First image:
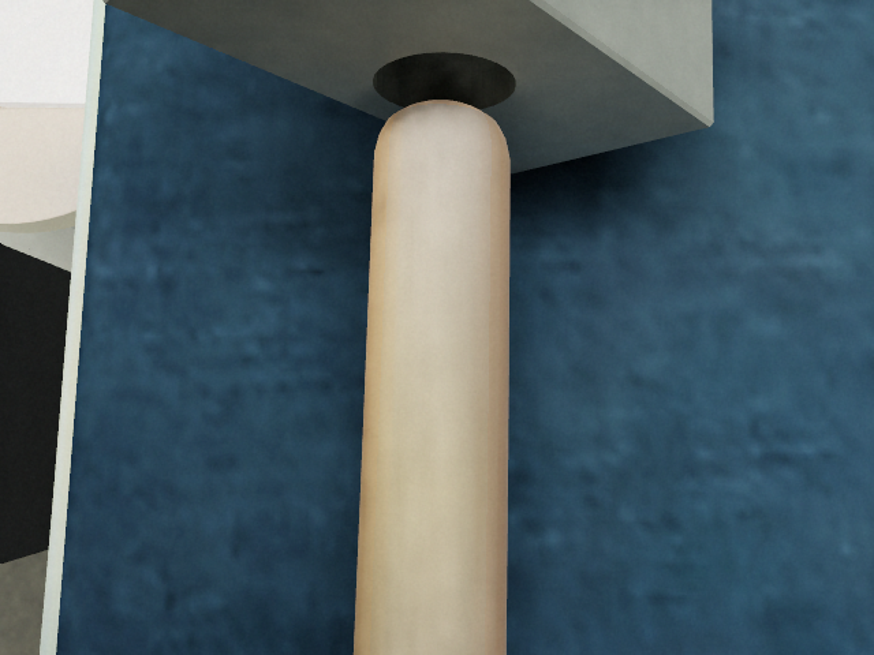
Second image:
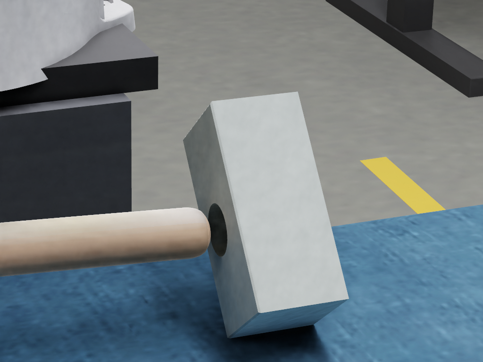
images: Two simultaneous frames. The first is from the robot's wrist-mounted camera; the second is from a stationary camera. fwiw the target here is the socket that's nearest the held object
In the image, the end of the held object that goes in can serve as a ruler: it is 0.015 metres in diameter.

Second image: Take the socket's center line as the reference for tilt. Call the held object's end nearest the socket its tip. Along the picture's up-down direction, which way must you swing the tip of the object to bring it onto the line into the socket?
Upward

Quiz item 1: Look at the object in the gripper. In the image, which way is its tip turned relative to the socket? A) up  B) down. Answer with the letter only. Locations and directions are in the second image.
B

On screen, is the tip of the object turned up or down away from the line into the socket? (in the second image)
down
